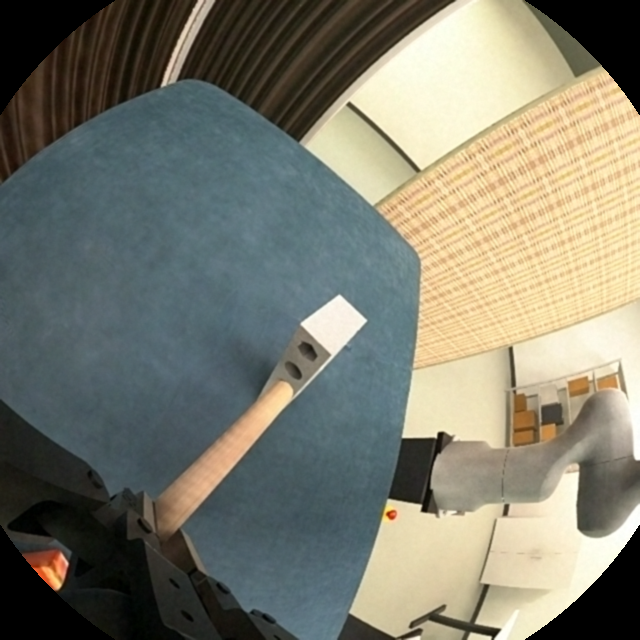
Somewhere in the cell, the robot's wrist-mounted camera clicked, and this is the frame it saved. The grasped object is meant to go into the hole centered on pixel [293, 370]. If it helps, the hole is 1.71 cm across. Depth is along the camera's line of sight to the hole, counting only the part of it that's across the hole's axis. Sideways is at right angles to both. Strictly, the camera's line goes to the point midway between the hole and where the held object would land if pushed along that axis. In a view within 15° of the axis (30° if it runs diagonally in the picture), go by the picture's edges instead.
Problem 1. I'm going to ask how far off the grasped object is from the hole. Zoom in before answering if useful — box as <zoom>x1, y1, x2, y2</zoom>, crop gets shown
<zoom>230, 310, 380, 460</zoom>
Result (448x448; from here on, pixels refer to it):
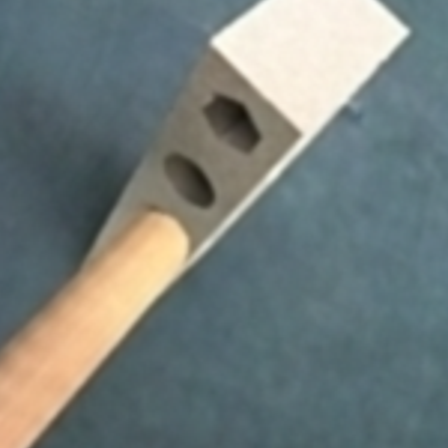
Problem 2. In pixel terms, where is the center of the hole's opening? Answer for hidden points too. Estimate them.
(188, 181)
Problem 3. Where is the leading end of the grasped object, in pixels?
(162, 235)
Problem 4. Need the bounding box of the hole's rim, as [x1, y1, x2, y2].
[163, 153, 215, 208]
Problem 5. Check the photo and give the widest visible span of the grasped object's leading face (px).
62 px
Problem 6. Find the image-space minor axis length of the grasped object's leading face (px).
44 px
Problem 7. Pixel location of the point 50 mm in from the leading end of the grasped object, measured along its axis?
(36, 374)
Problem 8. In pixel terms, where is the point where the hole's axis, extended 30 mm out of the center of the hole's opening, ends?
(105, 254)
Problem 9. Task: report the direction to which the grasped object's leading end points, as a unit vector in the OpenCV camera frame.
[0.35, -0.31, 0.88]
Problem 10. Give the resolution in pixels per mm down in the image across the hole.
4.0
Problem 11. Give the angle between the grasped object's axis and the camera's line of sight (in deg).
44°
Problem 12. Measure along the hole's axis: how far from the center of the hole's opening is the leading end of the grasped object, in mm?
21 mm
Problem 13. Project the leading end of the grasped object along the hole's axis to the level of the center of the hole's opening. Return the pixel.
(221, 182)
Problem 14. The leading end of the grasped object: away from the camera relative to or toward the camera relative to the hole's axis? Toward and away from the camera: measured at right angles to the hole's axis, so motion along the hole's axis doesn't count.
toward
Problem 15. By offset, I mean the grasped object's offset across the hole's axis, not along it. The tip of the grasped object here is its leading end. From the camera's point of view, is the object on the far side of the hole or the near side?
The near side
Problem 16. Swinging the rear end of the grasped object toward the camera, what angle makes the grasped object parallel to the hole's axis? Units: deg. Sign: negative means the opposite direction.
-21
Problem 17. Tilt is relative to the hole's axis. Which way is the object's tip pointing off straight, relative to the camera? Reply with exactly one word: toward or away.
away
